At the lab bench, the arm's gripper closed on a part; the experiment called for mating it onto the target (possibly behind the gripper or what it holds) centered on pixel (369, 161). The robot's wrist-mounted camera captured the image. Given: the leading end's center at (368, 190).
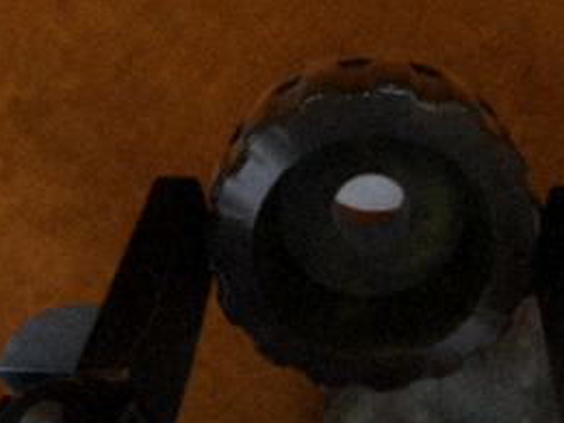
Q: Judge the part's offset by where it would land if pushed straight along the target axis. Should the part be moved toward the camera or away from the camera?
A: toward the camera
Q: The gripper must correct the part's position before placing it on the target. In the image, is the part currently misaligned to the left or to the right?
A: To the right
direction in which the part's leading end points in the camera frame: [-0.01, -0.30, 0.95]
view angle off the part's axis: 20°
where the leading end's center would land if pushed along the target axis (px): (371, 177)
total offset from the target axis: 4.0 mm
